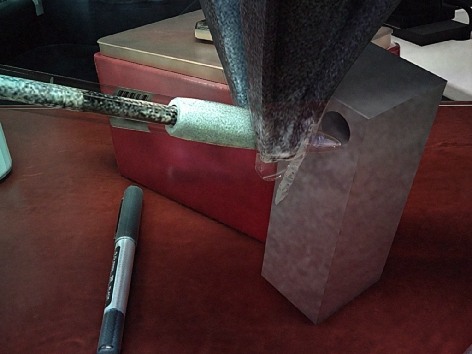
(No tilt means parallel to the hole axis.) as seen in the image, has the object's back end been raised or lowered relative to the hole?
it's been raised.

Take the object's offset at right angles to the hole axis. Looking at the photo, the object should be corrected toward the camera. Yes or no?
No

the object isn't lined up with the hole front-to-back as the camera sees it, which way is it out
forward, toward the camera

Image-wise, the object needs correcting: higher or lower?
Higher

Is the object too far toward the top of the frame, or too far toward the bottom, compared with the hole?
Too far toward the bottom
